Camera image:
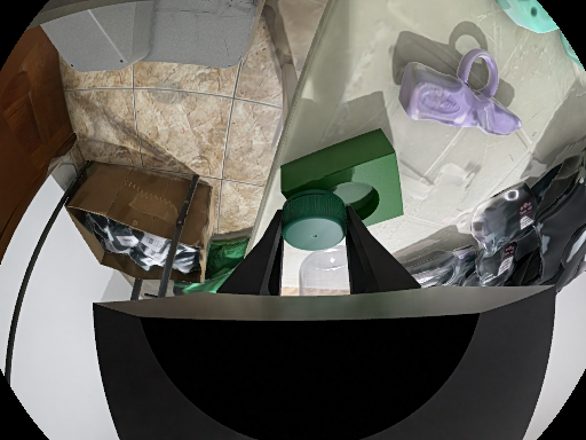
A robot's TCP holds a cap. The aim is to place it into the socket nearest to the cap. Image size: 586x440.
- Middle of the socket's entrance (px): (348,206)
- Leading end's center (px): (313,212)
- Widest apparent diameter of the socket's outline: 65 px
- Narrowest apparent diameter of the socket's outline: 41 px
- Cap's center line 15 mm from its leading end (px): (314,230)
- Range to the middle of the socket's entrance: 15.7 cm
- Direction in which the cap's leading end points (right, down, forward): [0.02, -0.79, 0.61]
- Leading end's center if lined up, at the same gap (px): (348,209)
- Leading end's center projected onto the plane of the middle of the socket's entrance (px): (313,209)
